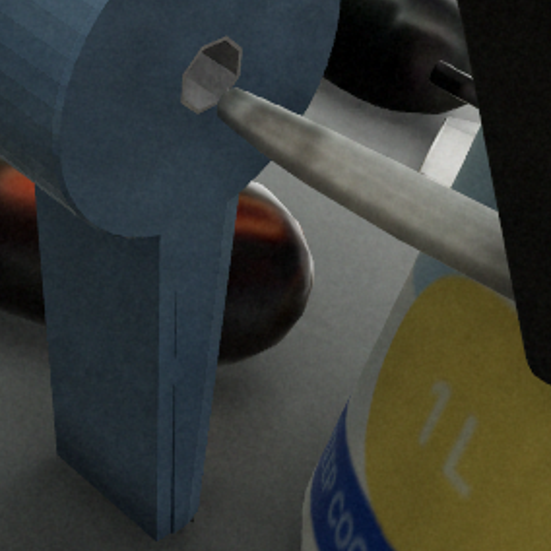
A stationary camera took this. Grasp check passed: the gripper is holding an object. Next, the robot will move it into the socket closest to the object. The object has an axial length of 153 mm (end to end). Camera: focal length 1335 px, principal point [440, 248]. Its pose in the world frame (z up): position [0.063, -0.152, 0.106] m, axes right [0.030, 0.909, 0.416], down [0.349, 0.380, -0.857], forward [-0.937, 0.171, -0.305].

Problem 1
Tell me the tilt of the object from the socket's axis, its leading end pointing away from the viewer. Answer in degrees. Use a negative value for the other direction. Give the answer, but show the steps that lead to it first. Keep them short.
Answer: Leading end at [225, 102]
30 mm back along its center line: [467, 243]
If it were straight, that would be at [455, 255]
The difference has a component of 3.2 px away from the viewer
At about 4.19 px/mm, that's 3.2 / 4.19 = 0.8 mm
Its rear end leans asin(0.8 / 30) = 2° that way, so its leading end points toward the viewer
So: -2
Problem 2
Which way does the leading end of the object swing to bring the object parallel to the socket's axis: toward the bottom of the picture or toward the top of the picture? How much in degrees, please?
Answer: up, 3 degrees
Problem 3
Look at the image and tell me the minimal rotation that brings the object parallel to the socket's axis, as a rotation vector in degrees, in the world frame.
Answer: [-2, 1, -2]
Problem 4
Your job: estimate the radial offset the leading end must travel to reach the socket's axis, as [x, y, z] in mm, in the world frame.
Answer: [-0.9, 0.7, 1.2]
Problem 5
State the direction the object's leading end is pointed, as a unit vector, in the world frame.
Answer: [-0.54, -0.84, -0.04]
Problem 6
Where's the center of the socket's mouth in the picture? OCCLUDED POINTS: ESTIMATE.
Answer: [212, 75]
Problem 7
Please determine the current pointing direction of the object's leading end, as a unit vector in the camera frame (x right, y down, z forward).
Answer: [-0.80, -0.47, 0.37]
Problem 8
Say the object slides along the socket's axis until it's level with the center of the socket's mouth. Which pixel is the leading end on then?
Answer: [200, 85]
